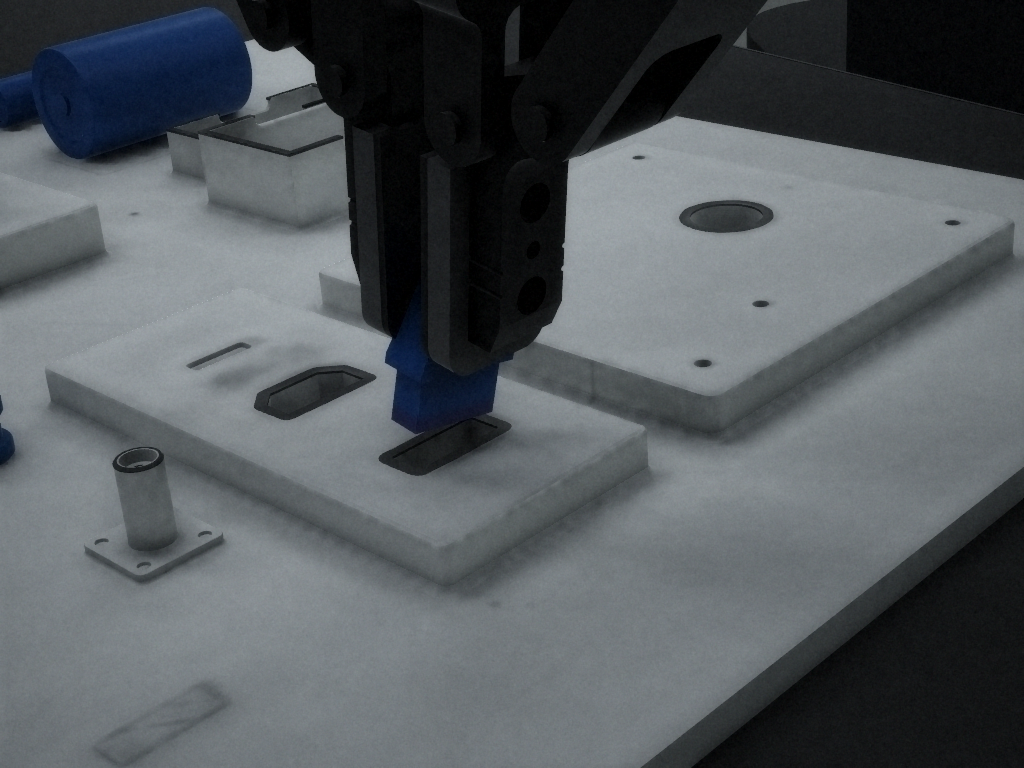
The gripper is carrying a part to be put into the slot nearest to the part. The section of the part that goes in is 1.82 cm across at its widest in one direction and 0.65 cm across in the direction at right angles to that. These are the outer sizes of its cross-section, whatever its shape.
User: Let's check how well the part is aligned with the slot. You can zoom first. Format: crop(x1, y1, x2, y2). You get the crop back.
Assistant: crop(340, 310, 560, 530)
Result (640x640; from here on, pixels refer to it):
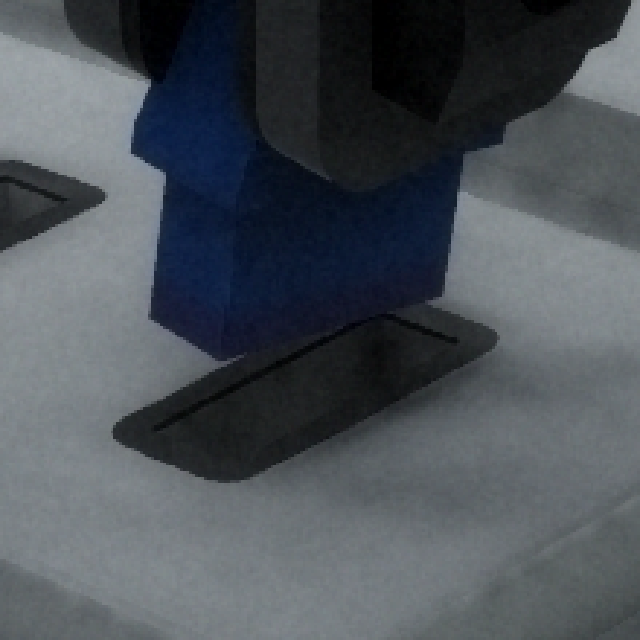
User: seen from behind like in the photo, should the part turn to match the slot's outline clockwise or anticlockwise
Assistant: anticlockwise
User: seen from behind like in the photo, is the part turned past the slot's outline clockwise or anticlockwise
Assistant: clockwise
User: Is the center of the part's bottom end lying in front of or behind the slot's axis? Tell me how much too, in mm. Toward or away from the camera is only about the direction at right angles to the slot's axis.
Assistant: 2.6 mm in front
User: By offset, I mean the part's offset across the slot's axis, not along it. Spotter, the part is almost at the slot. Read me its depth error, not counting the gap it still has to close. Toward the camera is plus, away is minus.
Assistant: +2.6 mm
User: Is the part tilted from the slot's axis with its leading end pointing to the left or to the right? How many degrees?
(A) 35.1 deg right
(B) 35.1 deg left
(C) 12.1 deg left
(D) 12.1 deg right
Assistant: C
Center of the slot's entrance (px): (307, 384)
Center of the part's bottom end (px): (298, 306)
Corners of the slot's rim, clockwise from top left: (146, 428), (377, 308), (464, 340), (233, 464)
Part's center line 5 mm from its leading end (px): (308, 230)
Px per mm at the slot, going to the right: 16.7
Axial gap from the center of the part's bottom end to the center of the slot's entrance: 6.5 mm
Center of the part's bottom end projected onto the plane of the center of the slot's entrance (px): (307, 403)
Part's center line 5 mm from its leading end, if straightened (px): (290, 230)
